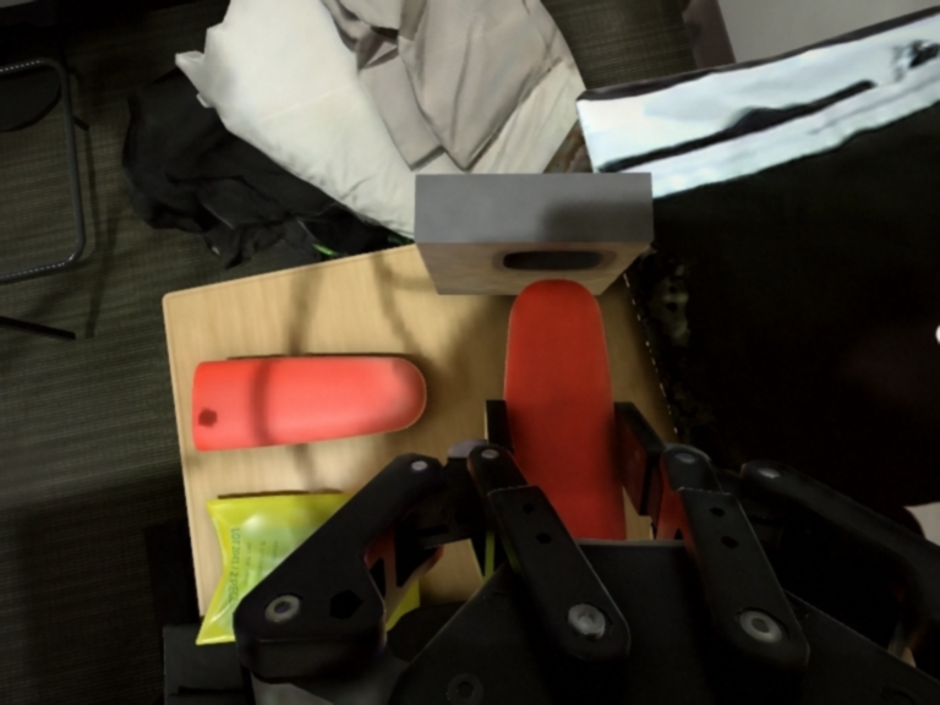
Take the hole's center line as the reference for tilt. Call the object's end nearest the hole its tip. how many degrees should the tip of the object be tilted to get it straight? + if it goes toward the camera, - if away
+7°
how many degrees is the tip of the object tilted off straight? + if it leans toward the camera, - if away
-7°
